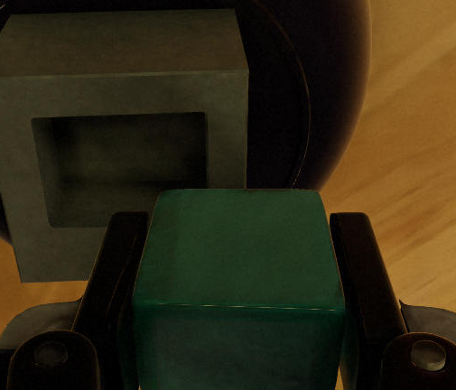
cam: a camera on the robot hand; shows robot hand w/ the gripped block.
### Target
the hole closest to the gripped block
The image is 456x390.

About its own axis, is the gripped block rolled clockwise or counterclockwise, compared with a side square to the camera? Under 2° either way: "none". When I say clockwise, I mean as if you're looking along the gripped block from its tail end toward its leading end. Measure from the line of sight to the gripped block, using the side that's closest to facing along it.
none
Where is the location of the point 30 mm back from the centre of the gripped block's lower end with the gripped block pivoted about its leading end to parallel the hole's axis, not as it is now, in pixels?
(255, 345)
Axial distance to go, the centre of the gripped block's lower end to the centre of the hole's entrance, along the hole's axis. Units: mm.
23 mm
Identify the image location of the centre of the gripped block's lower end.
(240, 236)
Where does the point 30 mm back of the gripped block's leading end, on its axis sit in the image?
(237, 344)
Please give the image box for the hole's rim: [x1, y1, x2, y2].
[29, 111, 210, 229]
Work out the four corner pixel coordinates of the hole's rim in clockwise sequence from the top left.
(29, 117), (208, 111), (210, 223), (50, 229)
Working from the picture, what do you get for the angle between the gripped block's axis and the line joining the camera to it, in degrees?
37°
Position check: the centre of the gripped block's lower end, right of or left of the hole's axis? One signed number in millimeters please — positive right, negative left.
25
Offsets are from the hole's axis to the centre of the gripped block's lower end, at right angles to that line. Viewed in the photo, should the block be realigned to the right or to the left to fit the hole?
Left
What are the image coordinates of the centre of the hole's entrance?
(125, 173)
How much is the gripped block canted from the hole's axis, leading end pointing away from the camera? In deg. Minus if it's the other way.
0
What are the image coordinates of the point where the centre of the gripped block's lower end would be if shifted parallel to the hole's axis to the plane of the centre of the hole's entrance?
(231, 176)
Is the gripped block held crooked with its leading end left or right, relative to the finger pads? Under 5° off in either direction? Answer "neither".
neither
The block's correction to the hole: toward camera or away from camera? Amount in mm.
Toward camera, 1 mm.
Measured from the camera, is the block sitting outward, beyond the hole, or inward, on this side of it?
Outward
